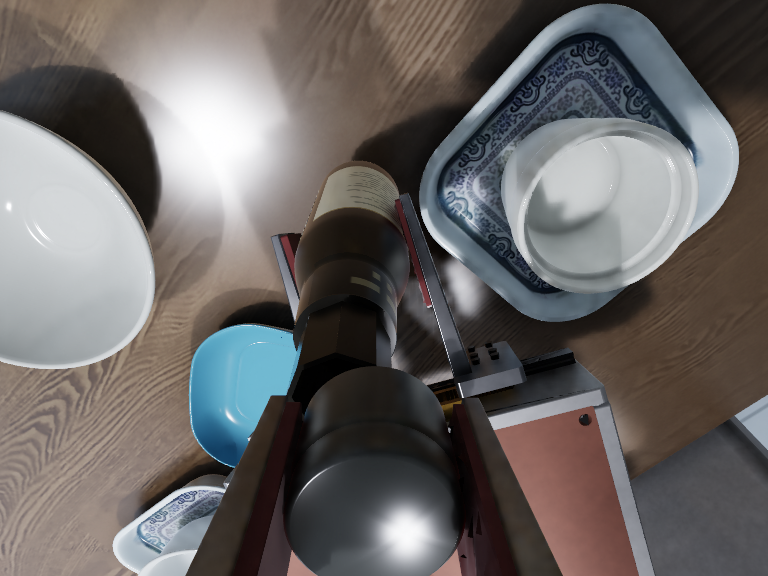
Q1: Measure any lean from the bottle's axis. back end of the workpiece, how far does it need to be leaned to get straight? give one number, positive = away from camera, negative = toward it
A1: +11°

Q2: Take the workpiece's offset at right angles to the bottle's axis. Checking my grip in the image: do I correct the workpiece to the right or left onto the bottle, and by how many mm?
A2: Left, 8.4 mm

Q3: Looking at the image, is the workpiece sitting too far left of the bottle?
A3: No

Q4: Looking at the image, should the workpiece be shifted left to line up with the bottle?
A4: Yes

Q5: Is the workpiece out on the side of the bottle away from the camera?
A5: No

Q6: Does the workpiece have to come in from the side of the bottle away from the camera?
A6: No
